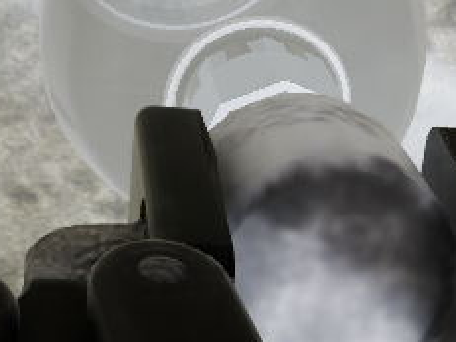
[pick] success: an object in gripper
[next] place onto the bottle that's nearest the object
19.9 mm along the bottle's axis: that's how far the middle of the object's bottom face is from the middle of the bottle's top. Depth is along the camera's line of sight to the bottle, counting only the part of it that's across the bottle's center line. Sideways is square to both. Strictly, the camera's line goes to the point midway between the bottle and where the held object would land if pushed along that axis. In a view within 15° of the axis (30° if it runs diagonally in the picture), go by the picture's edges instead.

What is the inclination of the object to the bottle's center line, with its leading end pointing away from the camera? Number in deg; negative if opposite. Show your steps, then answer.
If it were straight, the object would be seen about 26° from end-on
It's seen about 23° from end-on
Its tail end leans 26 - 23 = 3° toward the camera, so its leading end points away from the camera
So: +3
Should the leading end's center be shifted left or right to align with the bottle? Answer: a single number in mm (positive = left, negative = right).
-0.1
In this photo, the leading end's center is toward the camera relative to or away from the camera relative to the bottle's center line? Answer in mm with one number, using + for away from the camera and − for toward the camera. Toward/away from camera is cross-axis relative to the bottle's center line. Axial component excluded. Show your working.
Leading end at (296, 207), bottle at (279, 163)
Gap along the axis ≈ 19.9 mm
Pushed straight on, it lands at (272, 145)
Its miss has a component of 19.4 px toward the camera
Scale that way ≈ 7.03 px/mm
Offset = 19.4 / 7.03 = 2.8 mm
So: -2.8
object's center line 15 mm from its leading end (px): (318, 257)
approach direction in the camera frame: [0.01, -0.27, 0.96]
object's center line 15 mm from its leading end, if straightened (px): (318, 264)
